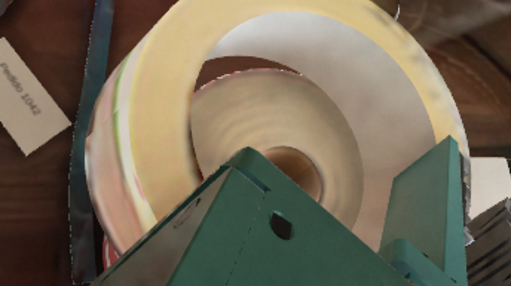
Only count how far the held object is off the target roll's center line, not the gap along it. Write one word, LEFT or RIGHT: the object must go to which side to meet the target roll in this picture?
RIGHT
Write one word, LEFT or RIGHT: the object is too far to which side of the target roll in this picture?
LEFT
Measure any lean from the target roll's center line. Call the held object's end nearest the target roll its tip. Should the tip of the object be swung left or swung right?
It should be swung right.
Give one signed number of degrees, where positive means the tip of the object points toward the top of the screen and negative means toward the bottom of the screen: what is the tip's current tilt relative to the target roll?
3
